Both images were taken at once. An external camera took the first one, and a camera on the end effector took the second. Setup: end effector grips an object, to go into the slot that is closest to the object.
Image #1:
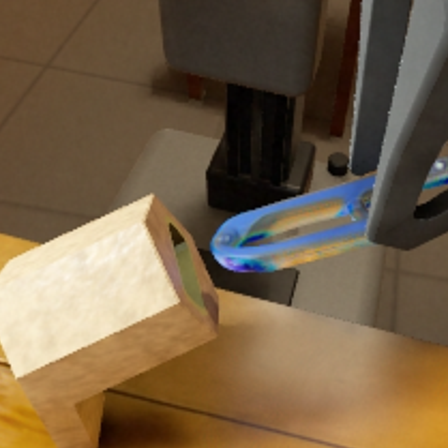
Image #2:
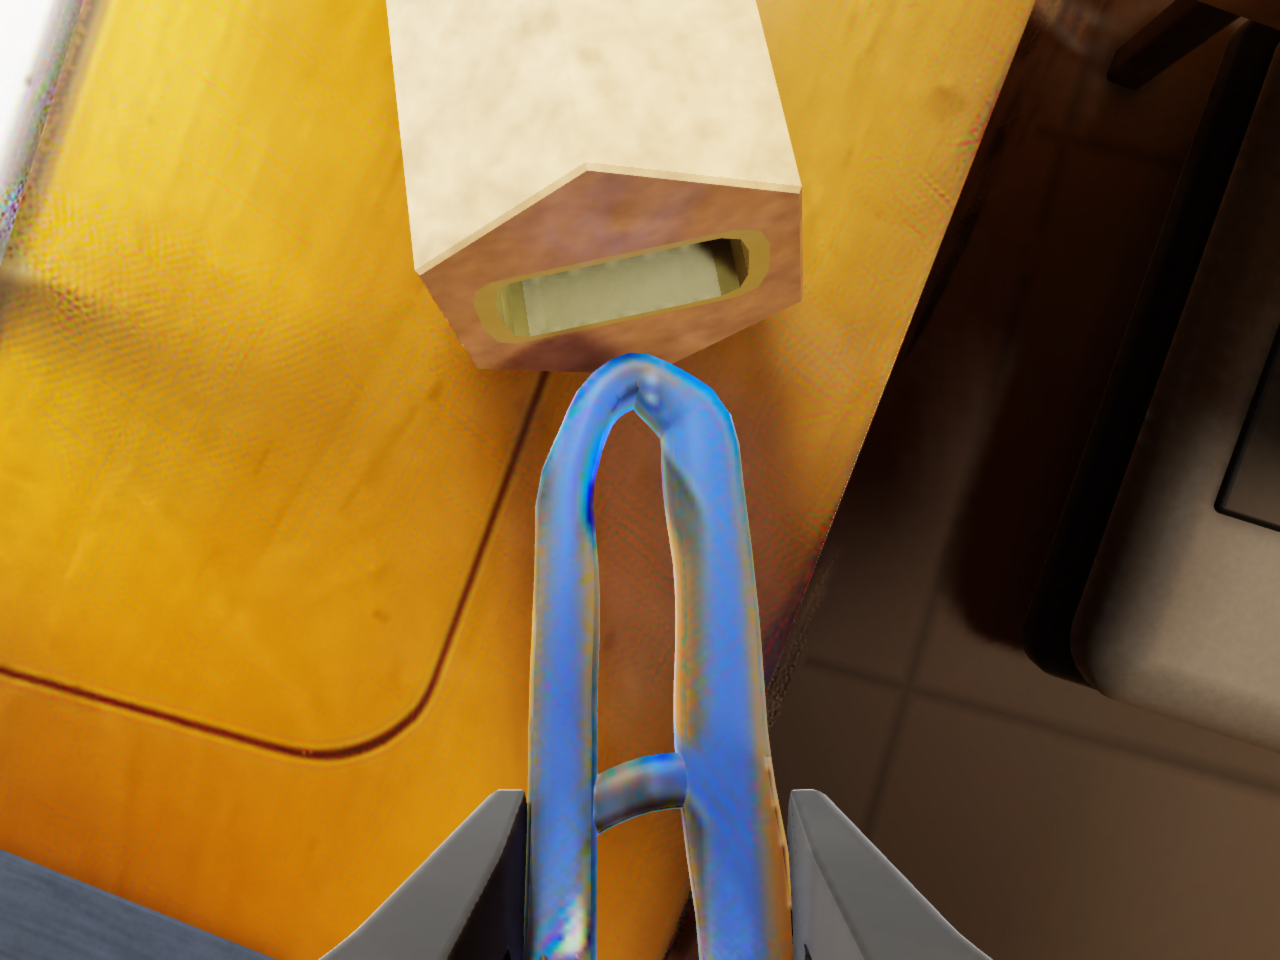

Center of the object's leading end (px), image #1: (213, 252)
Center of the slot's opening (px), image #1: (185, 264)
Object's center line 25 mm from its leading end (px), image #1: (296, 229)
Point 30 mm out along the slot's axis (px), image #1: (280, 220)
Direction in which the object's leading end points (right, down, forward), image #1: [-0.97, 0.26, -0.01]
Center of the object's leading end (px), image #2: (636, 359)
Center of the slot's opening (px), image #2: (623, 289)
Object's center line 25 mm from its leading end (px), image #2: (641, 592)
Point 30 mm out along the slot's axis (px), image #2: (670, 549)
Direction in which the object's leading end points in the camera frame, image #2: [-0.02, -0.97, 0.25]
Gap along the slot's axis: 8.5 mm
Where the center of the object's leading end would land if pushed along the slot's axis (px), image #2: (624, 289)
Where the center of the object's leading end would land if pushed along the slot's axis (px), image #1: (186, 264)
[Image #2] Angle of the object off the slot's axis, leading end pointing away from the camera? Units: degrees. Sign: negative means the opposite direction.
-6
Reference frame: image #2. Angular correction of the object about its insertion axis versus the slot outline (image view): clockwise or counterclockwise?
counterclockwise
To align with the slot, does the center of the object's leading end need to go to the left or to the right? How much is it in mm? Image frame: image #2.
0.0 mm
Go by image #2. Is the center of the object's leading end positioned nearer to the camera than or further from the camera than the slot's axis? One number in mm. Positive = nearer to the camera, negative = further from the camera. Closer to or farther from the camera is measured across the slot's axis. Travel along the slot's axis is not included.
-0.2
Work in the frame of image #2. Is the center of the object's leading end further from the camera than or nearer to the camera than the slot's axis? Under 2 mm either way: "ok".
ok
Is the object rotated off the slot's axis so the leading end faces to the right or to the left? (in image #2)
Right
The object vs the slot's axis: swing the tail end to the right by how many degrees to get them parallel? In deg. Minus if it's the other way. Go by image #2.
8
